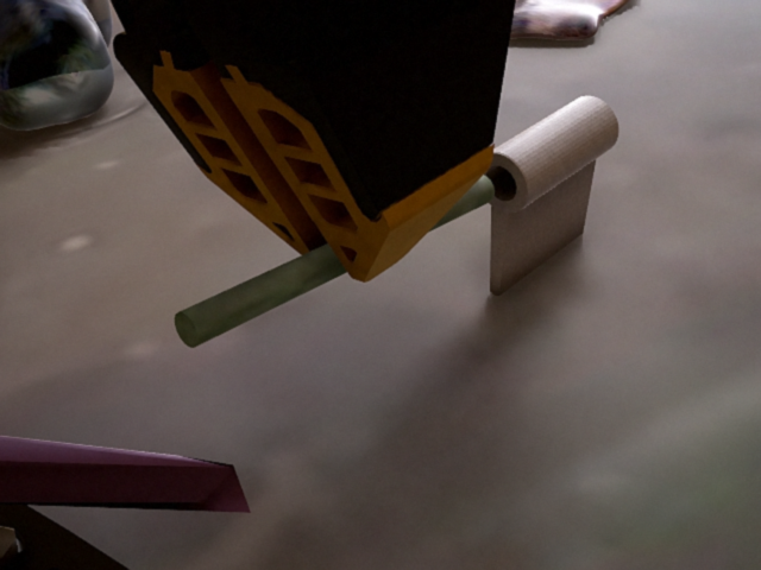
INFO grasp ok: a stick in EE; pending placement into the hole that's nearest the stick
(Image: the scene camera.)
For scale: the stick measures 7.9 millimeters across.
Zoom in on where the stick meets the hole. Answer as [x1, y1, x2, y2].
[430, 100, 550, 220]
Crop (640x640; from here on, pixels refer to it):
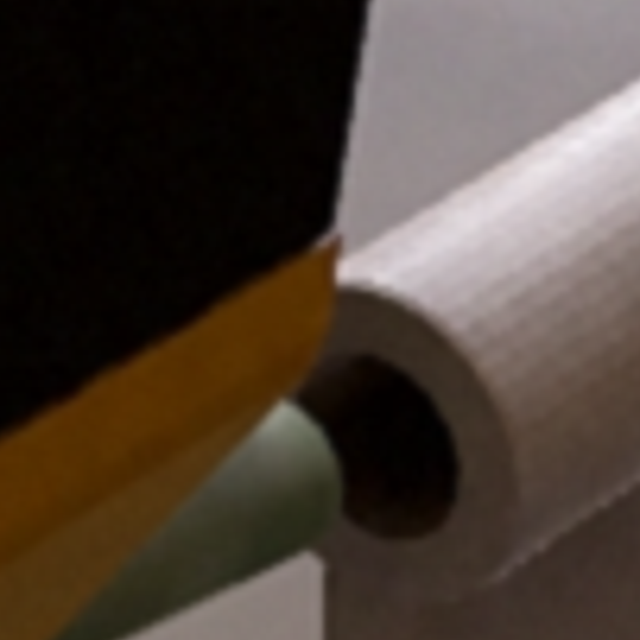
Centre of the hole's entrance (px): (376, 447)
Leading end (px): (279, 475)
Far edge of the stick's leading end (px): (230, 506)
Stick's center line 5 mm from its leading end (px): (215, 506)
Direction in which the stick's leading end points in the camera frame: [0.69, -0.36, 0.62]
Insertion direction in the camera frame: [0.68, -0.45, 0.57]
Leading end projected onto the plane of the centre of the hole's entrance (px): (377, 413)
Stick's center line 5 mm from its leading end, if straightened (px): (216, 516)

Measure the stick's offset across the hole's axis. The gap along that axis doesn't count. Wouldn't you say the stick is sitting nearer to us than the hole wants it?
Yes

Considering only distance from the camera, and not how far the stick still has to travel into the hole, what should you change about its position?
Move it farther from the camera
